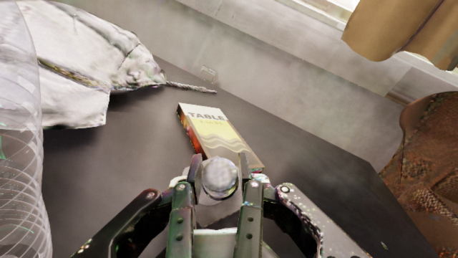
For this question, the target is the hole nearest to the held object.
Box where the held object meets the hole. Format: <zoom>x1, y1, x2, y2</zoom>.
<zoom>170, 120, 290, 240</zoom>
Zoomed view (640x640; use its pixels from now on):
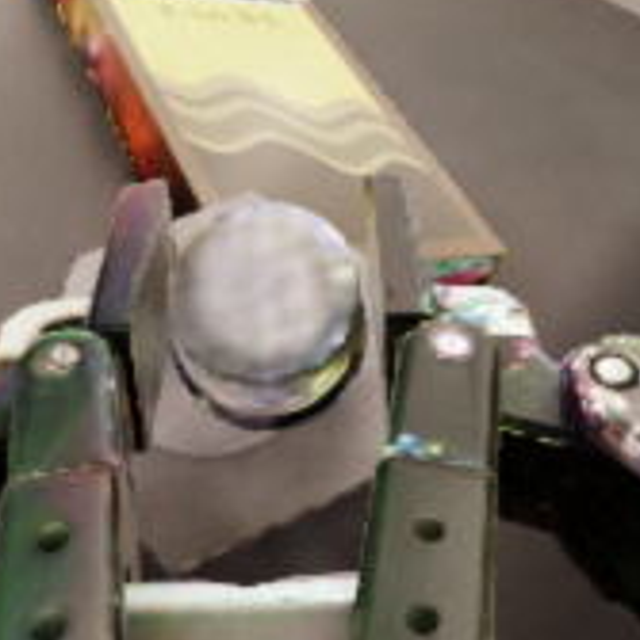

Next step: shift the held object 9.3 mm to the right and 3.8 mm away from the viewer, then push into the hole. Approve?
No. That move goes the wrong way. Swing the held object's rear end 8 degrees away from the viewer, pivoting on its leading end. Move the held object 9.3 mm to the left and 3.8 mm away from the viewer. Then slide it straight in.
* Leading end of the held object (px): [269, 333]
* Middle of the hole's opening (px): [216, 355]
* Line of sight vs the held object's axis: 22 degrees
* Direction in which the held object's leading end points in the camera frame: [0.03, 0.61, 0.79]
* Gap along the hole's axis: 9.1 mm
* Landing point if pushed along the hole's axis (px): [274, 360]
